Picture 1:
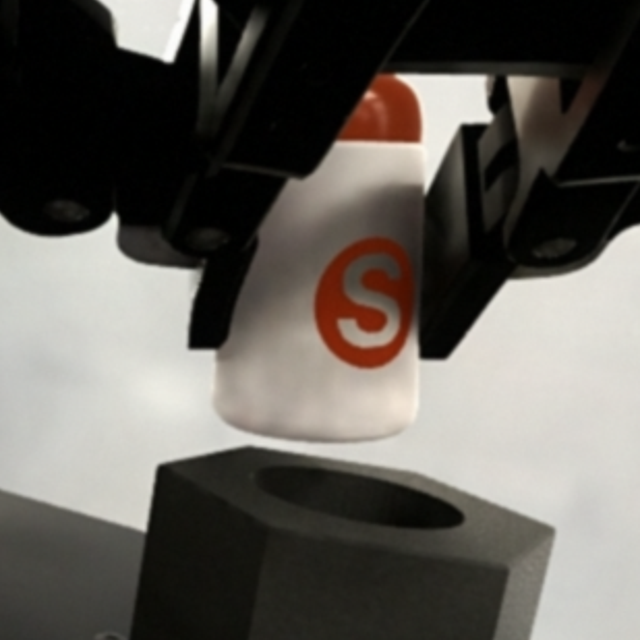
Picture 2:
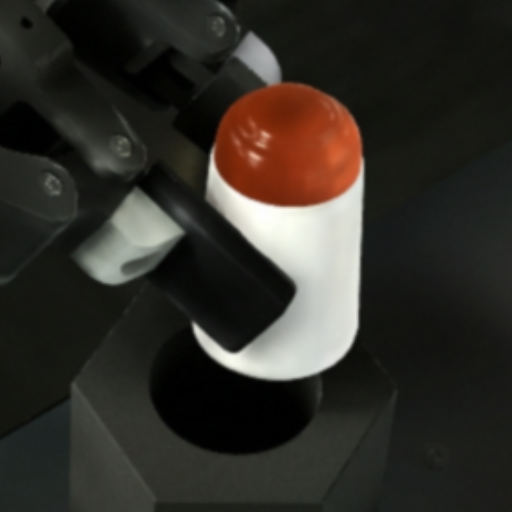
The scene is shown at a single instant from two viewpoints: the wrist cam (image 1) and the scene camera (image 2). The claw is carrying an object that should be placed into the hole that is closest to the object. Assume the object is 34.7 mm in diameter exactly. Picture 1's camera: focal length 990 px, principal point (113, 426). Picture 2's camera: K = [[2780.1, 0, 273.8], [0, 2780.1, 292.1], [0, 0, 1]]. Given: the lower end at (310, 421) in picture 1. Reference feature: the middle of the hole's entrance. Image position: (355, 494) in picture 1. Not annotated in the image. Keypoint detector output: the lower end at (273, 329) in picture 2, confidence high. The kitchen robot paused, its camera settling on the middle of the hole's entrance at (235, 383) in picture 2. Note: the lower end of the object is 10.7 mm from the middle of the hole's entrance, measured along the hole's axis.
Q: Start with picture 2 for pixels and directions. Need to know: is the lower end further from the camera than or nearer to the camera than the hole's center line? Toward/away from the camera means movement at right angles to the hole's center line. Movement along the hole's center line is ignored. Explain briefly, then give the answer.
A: Picture 2: lower end at (273, 329), hole at (235, 383)
Picture 1: lower end at (310, 421), hole at (355, 494)
Let g be the gap along the axis, d the offset away from picture 2's camera, and s the offset to the right in picture 2
s ≈ 6.8 mm
In picture 2 it looks 12.0 mm out along the axis: 0.6 g + 0.8 d - 0.01 s = 12.0
In picture 1 it looks 10.8 mm out along the axis: 0.98 g - 0.13 d + 0.18 s = 10.8
Solving: g = 10.7 mm, d = 7.1 mm
Answer: Further
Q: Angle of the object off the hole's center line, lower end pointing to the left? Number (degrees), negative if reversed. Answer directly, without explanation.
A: -1
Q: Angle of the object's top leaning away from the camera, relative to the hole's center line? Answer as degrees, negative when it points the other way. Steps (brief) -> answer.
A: If it were straight, the object would be seen about 38° from end-on
It's seen about 47° from end-on
Its top leans 47 - 38 = 9° further from the camera, so its lower end points nearer to the camera
Answer: 9
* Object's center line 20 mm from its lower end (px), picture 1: (318, 306)
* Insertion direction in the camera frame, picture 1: [-0.15, 0.97, 0.19]
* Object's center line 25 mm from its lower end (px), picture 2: (280, 239)
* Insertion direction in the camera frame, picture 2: [-0.06, 0.63, 0.78]
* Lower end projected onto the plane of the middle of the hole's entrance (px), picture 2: (270, 360)
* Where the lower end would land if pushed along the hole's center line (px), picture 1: (299, 481)
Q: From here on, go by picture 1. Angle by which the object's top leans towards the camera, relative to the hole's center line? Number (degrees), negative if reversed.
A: 5
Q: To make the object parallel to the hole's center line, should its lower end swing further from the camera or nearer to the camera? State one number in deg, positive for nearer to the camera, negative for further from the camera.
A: 5
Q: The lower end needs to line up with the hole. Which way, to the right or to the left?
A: Right
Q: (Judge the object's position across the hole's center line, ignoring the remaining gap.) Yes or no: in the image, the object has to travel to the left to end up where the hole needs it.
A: No
